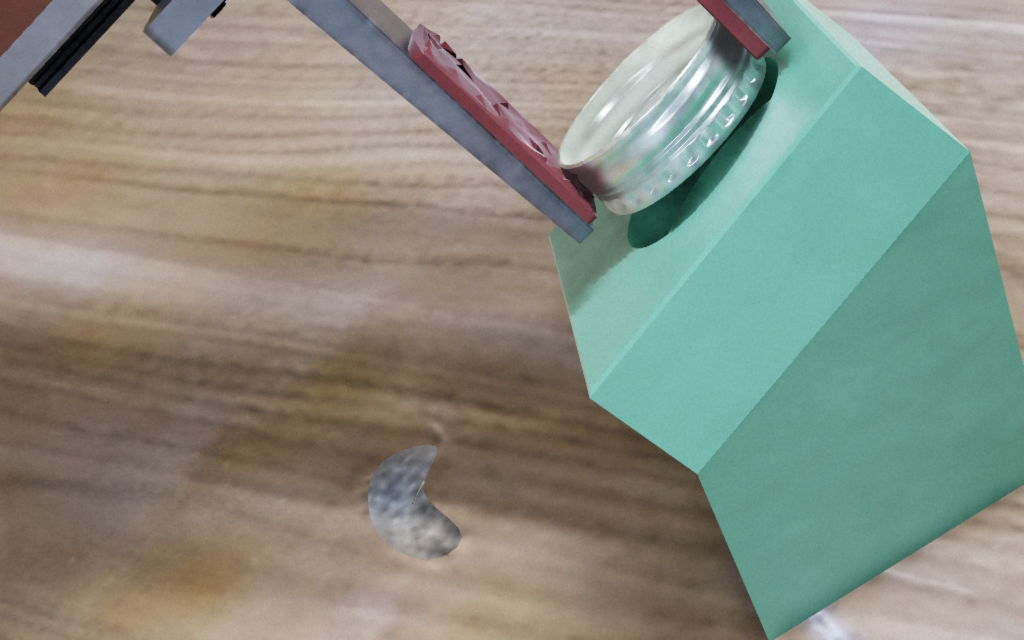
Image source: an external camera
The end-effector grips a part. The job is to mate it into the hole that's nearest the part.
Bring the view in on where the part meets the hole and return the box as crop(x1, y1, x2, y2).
crop(550, 10, 880, 340)
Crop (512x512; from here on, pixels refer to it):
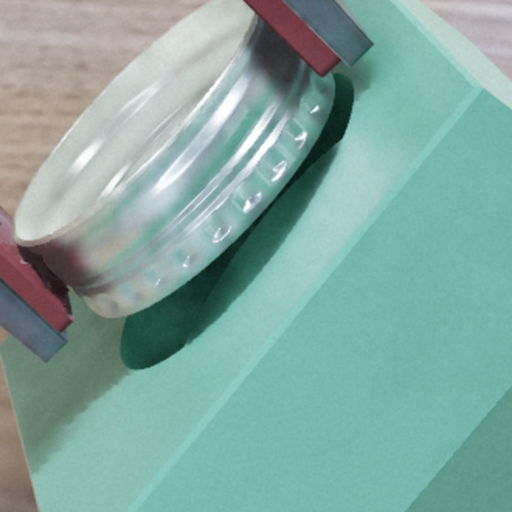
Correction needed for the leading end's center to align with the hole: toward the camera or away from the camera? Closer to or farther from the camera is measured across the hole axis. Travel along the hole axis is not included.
toward
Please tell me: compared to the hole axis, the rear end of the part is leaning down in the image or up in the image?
up
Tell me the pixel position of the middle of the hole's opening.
[234, 221]
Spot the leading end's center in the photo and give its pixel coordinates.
[216, 196]
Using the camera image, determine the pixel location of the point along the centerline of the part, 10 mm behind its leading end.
[154, 137]
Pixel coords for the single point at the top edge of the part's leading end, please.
[332, 74]
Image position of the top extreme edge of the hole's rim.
[345, 74]
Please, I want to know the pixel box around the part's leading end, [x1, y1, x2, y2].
[96, 73, 338, 322]
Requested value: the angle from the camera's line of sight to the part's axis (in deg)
74°
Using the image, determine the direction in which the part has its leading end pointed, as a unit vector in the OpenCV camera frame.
[0.71, 0.65, 0.27]
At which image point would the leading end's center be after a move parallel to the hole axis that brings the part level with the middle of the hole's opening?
[232, 208]
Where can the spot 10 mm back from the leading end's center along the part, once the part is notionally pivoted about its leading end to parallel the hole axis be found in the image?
[147, 145]
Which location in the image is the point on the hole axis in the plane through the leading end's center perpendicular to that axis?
[217, 208]
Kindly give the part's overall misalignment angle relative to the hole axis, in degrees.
7°
